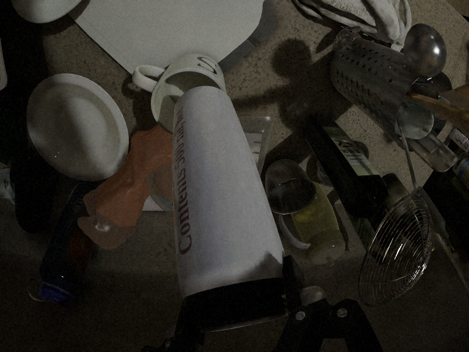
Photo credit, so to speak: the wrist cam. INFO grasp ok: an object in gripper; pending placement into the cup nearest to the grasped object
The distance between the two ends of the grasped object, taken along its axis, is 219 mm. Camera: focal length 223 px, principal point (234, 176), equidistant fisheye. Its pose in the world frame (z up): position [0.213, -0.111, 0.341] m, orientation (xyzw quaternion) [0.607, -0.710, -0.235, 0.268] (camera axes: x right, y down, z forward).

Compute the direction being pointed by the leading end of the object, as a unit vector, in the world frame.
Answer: [0.16, 0.08, -0.98]
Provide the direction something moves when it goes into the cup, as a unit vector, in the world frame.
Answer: [0.00, 0.00, -1.00]
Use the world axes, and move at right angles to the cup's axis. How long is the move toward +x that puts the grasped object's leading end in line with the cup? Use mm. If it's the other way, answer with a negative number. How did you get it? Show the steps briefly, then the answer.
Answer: Move to the right ≈ -18.6 mm, along [-0.32, -0.95, 0.00]
Move further from the camera ≈ -2.2 mm, along [-0.95, 0.32, 0.00]
x: -18.6 × -0.32 + -2.2 × -0.95 = 8.0 mm
Answer: 8.0
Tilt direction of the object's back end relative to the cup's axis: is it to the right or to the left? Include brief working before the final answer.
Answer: Leading end at (203, 112)
50 mm back along its center line: (208, 139)
If it were straight, that would be at (202, 133)
The difference has a component of 6.4 px to the right
At about 1.01 px/mm, that's 6.4 / 1.01 = 6.3 mm
Its back end leans asin(6.3 / 50) = 7° that way, so its leading end points to the left
Answer: Right
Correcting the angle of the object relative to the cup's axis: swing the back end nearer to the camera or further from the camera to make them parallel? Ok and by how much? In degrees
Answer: Nearer, 8 degrees
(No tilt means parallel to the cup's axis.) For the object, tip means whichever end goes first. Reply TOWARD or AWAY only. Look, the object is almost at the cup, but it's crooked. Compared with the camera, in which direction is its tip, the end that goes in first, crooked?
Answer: TOWARD
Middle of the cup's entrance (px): (188, 105)
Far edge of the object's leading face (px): (199, 134)
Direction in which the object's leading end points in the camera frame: [-0.19, -0.76, 0.62]
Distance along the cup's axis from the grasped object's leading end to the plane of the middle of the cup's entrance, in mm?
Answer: Can't tell exactly at this size: probably 0 to 18 mm. A closer look would settle it.
